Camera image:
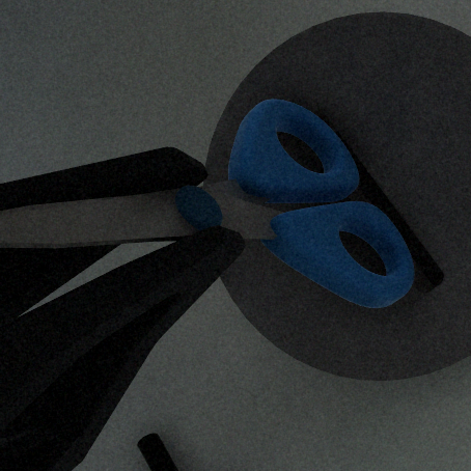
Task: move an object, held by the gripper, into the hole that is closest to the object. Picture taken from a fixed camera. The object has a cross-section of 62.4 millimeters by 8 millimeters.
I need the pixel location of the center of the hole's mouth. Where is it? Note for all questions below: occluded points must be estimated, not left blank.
[371, 201]
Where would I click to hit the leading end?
[367, 200]
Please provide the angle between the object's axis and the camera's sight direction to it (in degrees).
27.3
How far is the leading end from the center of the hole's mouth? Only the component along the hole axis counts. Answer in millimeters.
Hard to tell from nearly end-on: about 0 to 12 mm. A side view would help.
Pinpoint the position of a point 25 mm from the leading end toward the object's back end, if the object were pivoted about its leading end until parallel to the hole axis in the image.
[345, 195]
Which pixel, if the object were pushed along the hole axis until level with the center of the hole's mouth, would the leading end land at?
[370, 200]
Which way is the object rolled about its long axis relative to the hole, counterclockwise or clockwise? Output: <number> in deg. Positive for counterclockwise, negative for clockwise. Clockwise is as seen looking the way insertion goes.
-3.8
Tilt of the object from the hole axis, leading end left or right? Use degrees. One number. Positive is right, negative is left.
14.2
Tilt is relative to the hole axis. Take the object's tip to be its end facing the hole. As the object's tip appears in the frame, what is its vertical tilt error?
Tip tilted up
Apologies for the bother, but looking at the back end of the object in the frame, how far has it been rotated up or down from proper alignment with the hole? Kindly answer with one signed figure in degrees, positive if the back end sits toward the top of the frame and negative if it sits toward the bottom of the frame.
-4.7°
